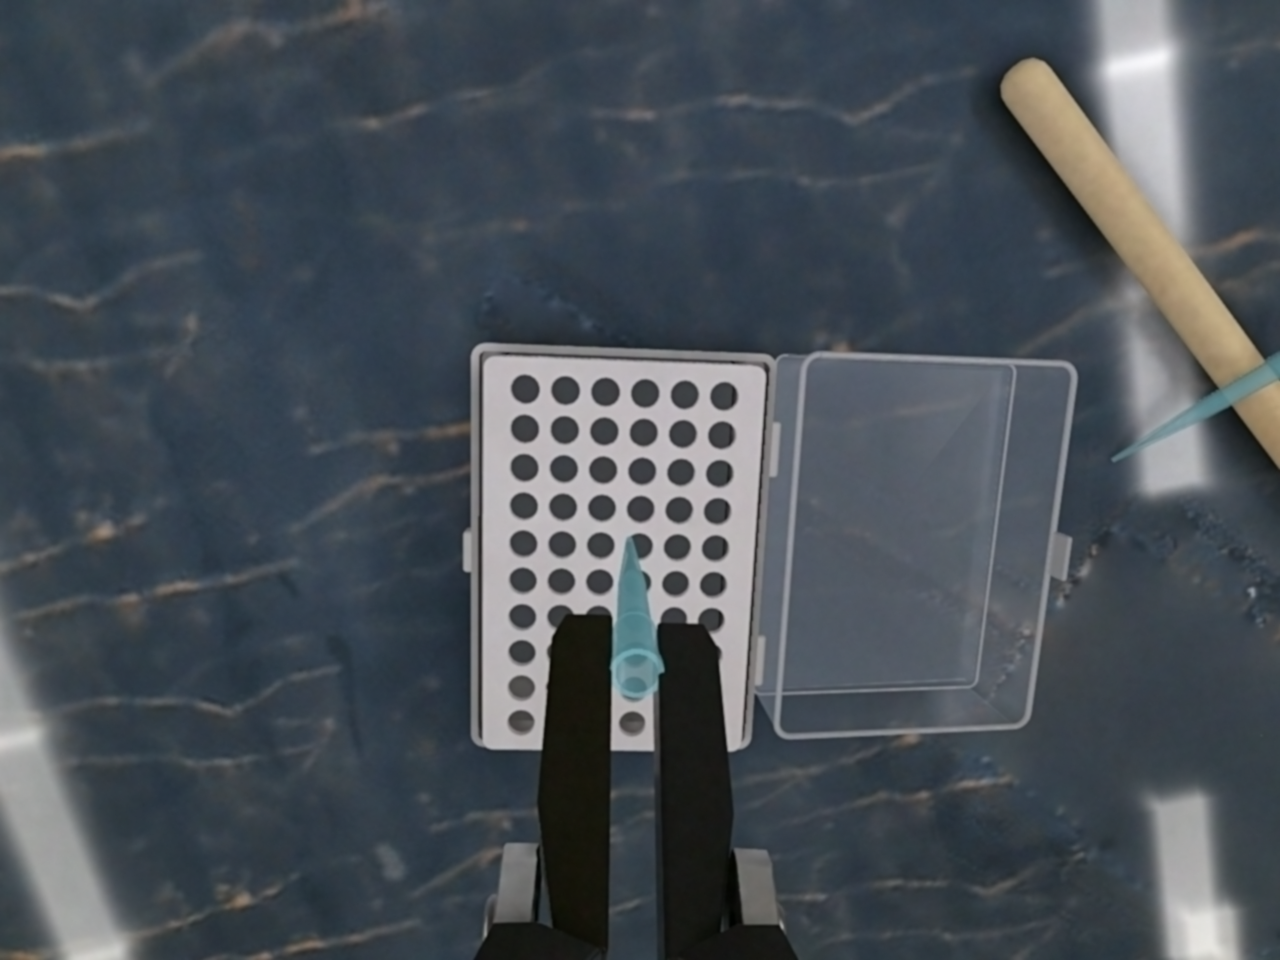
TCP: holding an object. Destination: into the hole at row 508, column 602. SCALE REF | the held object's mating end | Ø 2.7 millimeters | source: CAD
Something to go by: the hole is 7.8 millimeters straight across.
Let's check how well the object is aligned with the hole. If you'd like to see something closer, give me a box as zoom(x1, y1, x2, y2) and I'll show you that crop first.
zoom(550, 480, 700, 630)
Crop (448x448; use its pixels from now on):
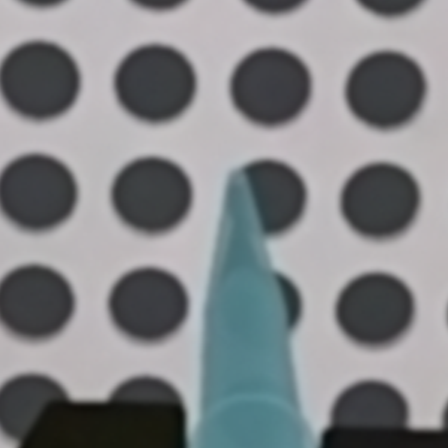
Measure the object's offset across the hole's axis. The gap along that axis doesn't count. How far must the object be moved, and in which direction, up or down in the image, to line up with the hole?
5.6 mm up
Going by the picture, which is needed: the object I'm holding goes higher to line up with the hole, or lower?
higher
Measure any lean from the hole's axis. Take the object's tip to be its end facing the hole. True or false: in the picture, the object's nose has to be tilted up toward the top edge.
False
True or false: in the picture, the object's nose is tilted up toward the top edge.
True
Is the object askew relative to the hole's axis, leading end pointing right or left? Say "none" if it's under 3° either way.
none
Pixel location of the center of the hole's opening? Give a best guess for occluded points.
[155, 85]
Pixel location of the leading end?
[236, 176]
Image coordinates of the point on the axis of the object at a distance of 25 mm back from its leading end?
[242, 284]
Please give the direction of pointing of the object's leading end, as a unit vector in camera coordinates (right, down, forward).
[-0.03, -0.25, 0.97]
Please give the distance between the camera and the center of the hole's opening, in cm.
20.8 cm
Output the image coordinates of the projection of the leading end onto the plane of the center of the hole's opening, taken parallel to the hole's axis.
[231, 144]
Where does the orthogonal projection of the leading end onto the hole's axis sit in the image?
[155, 114]
